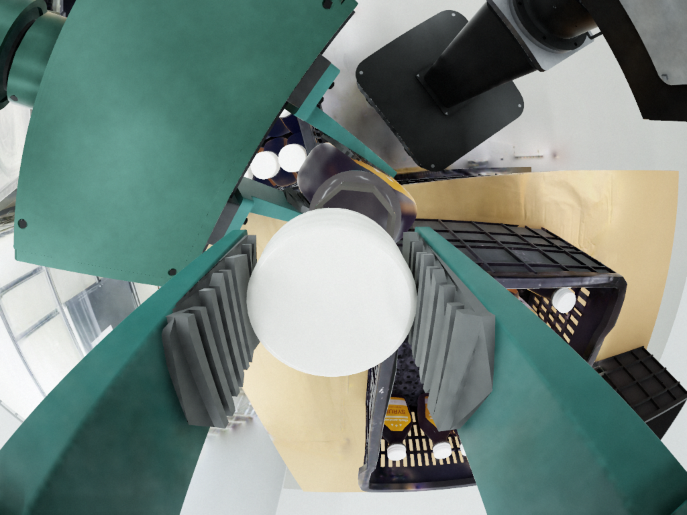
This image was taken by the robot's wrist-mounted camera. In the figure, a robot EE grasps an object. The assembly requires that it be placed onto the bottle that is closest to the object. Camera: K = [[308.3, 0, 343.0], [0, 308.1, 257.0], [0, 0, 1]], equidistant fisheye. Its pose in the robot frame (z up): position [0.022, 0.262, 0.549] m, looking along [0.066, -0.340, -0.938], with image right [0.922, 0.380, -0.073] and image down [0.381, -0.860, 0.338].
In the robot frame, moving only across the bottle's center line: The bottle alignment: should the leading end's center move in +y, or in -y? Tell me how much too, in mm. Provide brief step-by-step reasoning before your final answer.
Move right ≈ 3.4 mm, along [0.98, 0.18, 0.00]
Move away from the camera ≈ -5.5 mm, along [0.18, -0.98, 0.00]
y: 3.4 × 0.18 + -5.5 × -0.98 = 6.0 mm
Answer: 6.0 mm +y

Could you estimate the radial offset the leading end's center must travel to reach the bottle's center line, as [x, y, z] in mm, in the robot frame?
[2.3, 6.1, 0.0]

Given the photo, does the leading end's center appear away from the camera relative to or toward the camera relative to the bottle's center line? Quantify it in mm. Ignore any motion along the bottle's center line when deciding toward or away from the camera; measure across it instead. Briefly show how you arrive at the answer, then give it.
Leading end at [331, 277], bottle at [354, 227]
Gap along the axis ≈ 34.8 mm
Pushed straight on, it lands at [342, 239]
Its miss has a component of 14.6 px away from the camera
Scale that way ≈ 2.64 px/mm
Offset = 14.6 / 2.64 = 5.5 mm
Answer: 5.5 mm away

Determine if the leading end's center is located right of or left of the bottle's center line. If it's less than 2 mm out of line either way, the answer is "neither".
left

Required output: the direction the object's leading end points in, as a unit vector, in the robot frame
[-0.10, -0.06, -0.99]

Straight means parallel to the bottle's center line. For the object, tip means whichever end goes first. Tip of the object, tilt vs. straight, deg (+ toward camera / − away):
-2°

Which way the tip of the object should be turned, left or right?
It should be turned to the right.

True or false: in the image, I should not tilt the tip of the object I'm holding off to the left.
True

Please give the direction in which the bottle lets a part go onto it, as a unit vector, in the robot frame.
[0.00, 0.00, -1.00]
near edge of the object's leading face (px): [346, 208]
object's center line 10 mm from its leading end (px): [331, 294]
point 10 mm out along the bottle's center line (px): [352, 234]
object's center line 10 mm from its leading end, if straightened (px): [327, 294]
